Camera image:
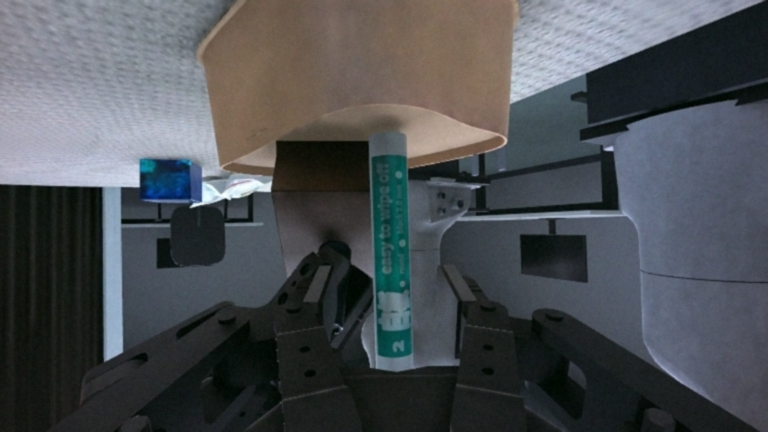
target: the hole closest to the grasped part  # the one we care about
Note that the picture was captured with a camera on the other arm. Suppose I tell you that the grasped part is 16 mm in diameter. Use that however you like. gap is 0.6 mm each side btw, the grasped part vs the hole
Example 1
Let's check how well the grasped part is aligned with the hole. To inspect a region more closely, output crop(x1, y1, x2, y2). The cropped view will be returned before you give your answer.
crop(290, 190, 390, 290)
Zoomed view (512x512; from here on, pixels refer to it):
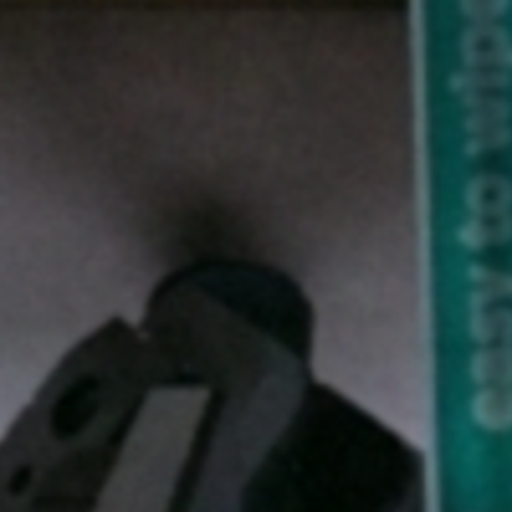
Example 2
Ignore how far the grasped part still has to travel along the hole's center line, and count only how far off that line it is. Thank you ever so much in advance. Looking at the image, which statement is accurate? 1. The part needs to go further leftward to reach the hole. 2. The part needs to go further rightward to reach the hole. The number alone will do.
1
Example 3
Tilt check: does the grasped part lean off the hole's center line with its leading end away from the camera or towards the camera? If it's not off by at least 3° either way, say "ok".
ok
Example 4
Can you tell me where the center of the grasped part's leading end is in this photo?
(239, 311)
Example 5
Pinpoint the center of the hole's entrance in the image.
(227, 310)
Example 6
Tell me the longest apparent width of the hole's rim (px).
164 px
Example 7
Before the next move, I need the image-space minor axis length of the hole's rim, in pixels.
99 px
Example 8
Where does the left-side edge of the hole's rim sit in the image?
(144, 312)
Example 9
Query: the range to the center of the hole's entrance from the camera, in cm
20.0 cm
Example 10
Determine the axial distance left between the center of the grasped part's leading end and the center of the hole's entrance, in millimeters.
2 mm
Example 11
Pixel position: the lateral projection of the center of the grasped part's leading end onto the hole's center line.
(227, 323)
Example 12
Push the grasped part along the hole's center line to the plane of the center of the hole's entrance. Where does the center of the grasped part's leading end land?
(239, 298)
